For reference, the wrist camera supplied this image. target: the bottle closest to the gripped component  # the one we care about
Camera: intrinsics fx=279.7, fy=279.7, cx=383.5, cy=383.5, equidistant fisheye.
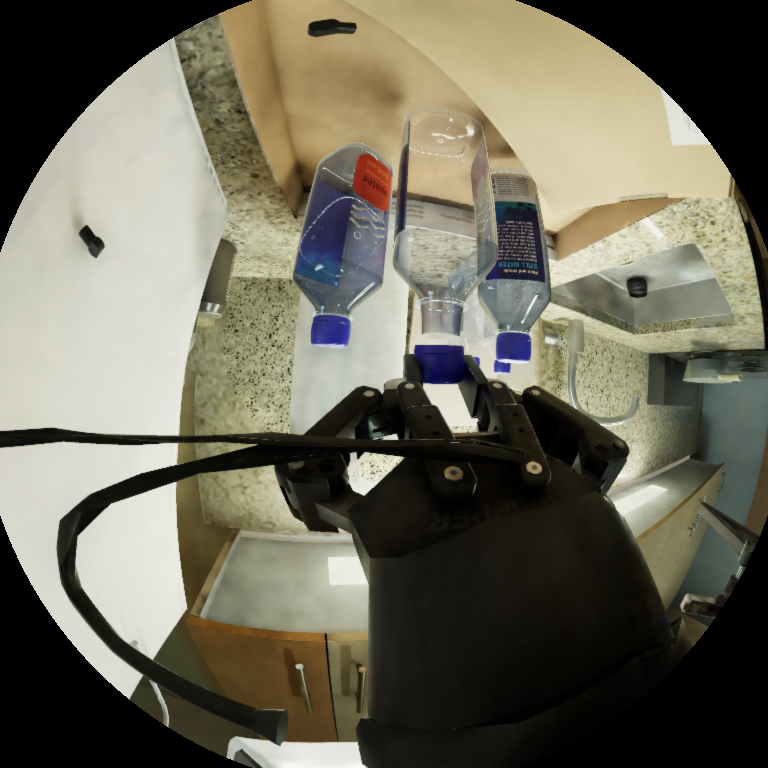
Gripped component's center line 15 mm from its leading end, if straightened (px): (437, 370)
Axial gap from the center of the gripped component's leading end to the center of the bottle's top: 0.56 cm
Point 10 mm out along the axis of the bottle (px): (439, 353)

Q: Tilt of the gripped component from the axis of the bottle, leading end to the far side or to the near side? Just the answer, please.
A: Near side

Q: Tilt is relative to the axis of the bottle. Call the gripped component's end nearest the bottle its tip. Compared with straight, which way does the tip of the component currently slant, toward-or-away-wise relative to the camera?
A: Toward the camera

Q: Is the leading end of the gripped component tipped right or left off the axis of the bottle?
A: Left
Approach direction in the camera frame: [0.07, -1.00, -0.01]
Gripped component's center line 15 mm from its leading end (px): (438, 370)
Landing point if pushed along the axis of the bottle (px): (439, 335)
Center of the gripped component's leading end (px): (439, 345)
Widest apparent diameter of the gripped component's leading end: 49 px
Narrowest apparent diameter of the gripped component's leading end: 0 px

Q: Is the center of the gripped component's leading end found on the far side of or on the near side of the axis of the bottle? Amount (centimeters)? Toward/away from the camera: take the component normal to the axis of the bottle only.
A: Can't tell exactly from this view: probably between 0.50 cm to the near side and 1.00 cm to the far side. I'd look again from closer, or from another side.
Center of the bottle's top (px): (440, 336)
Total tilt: 8°
